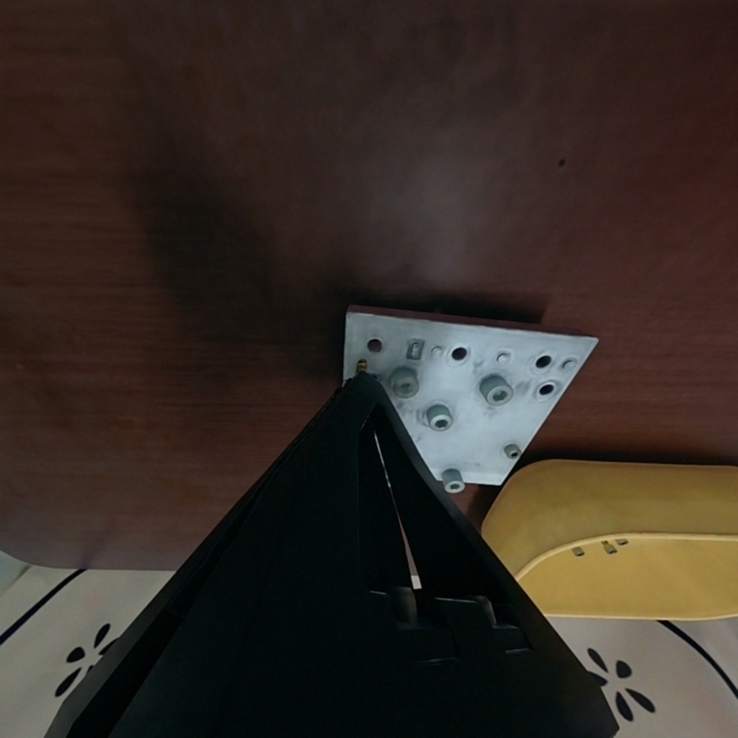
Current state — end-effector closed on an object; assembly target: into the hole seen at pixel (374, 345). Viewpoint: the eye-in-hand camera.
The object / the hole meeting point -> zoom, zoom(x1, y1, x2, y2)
zoom(320, 290, 420, 390)
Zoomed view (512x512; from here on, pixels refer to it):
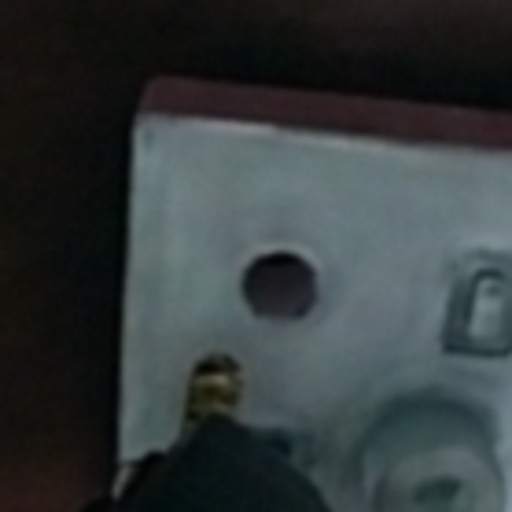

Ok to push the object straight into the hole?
No. Tilt the object's rear end 3 degrees to the right and 5 degrees toward the viewer, pivoting on its leading end. Shift the object 5 mm to the right and 8 mm toward the viewer. Then guide it straight in.

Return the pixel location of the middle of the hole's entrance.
[279, 287]

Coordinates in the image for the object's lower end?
[217, 368]

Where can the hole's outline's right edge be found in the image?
[316, 288]

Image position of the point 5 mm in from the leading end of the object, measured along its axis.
[212, 400]

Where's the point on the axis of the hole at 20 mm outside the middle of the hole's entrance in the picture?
[281, 404]

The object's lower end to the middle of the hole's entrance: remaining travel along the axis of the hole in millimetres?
1 mm

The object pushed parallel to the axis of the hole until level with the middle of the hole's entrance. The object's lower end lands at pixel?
[217, 364]

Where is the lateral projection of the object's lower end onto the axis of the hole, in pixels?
[279, 291]

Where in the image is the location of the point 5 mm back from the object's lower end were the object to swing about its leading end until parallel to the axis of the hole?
[215, 396]

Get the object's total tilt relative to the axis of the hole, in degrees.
6 degrees
